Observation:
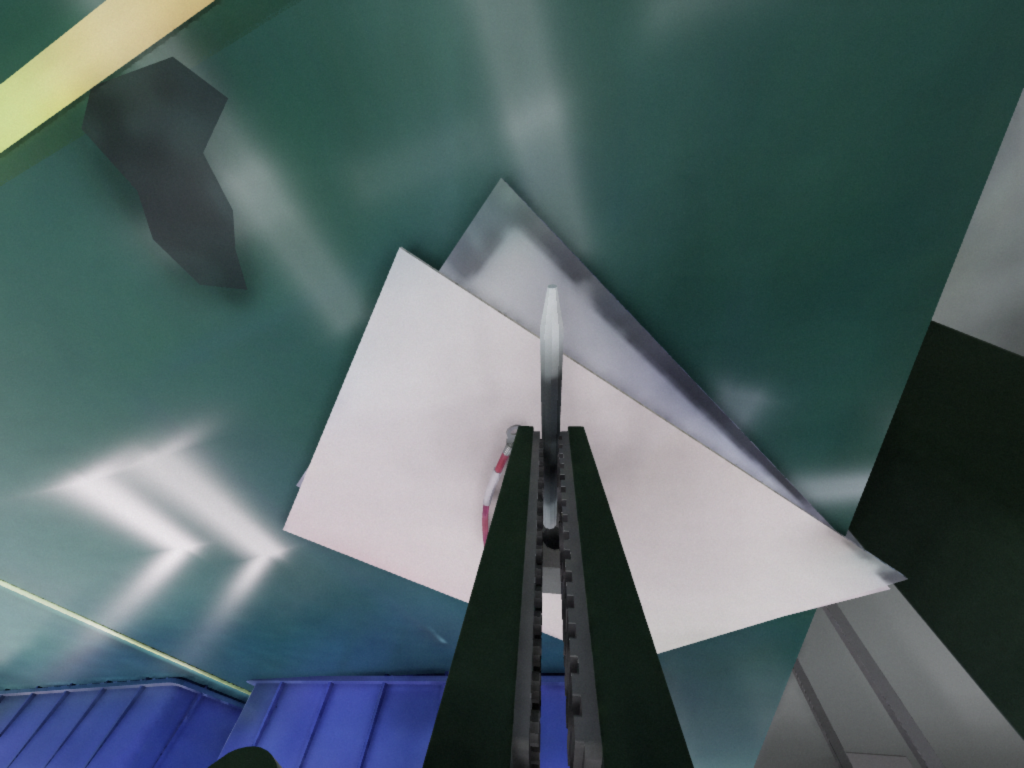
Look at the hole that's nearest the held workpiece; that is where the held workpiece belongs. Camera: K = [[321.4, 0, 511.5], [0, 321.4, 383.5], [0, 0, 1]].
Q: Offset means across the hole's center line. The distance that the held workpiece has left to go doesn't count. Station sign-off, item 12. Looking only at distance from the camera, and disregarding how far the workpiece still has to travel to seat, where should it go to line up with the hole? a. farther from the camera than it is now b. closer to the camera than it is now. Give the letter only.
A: a
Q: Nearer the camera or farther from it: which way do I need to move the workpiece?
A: Farther from it.
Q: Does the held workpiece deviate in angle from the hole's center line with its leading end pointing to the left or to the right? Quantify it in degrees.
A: right, 1 degree
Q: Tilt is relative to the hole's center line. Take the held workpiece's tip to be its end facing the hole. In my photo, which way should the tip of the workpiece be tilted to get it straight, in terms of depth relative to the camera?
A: Toward the camera
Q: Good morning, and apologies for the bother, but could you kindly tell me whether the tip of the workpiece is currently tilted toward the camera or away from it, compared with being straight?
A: Away
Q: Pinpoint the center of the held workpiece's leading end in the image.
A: (549, 523)
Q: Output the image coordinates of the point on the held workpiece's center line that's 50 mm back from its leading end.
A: (550, 447)
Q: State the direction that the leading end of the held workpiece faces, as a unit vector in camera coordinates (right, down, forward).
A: [0.07, 0.76, 0.65]
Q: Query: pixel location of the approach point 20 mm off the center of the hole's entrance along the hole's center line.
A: (556, 511)
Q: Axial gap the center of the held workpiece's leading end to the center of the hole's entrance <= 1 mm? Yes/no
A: no
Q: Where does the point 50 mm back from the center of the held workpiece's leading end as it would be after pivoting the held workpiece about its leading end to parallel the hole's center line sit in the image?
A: (553, 432)
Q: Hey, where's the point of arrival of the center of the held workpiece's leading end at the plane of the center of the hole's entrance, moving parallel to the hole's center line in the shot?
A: (548, 551)
